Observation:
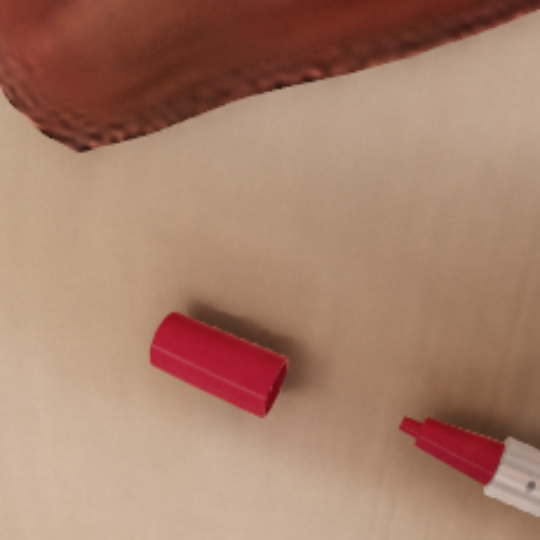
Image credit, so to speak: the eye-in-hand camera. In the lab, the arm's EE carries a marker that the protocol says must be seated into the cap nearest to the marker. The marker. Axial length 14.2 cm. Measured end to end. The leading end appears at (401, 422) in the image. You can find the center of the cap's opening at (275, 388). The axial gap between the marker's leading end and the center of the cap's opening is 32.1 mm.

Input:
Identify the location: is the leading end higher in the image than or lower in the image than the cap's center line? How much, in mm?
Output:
4.2 mm higher
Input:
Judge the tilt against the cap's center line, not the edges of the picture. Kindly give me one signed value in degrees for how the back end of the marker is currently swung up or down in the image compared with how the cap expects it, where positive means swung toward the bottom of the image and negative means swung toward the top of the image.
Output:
+2.9°
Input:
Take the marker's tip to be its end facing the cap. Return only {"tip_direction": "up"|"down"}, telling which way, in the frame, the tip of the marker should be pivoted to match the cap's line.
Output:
{"tip_direction": "down"}
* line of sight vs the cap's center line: 81.7°
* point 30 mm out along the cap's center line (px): (387, 434)
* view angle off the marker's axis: 88.2°
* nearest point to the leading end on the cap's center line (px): (395, 437)
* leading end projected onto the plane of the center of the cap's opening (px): (282, 372)
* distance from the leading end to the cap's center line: 4.2 mm
